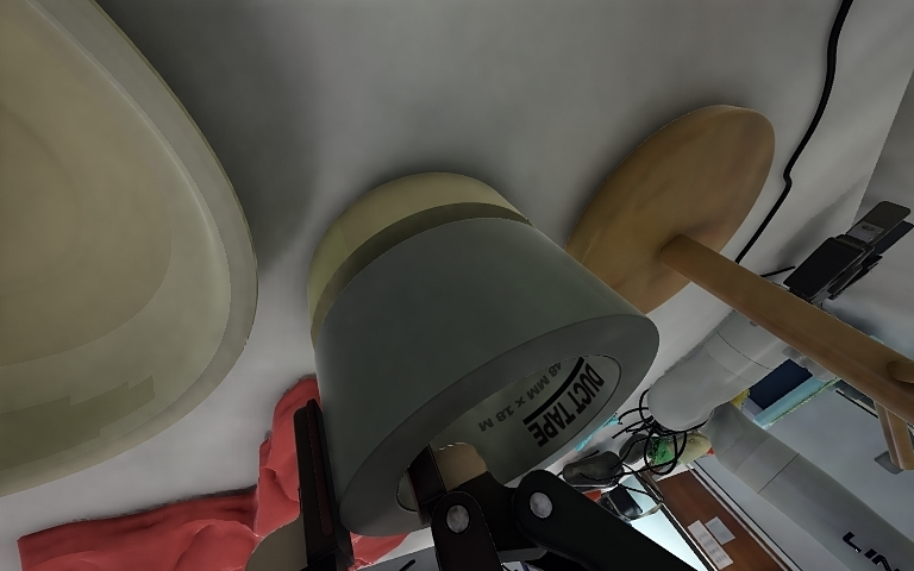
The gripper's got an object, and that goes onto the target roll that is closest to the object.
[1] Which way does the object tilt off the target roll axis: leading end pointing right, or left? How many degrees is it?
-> 0 degrees
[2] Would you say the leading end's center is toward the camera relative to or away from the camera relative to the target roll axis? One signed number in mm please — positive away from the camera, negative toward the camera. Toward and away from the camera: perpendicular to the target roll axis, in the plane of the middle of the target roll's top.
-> -9.8
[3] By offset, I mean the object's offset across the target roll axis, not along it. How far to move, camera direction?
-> 9.8 mm away from the camera.
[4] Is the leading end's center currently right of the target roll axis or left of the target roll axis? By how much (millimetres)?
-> left, 0.3 mm
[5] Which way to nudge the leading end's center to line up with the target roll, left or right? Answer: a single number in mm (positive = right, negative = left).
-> 0.3
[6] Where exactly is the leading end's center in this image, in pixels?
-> x=454, y=333
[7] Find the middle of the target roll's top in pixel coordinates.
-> x=445, y=318
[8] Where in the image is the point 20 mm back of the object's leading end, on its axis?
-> x=476, y=373
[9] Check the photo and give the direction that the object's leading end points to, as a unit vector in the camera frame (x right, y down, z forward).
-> [-0.41, -0.60, 0.68]
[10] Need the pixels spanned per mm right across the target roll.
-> 2.2
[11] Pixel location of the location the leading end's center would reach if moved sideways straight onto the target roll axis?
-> x=461, y=345
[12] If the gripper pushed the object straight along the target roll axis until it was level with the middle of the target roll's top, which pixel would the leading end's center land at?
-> x=438, y=306
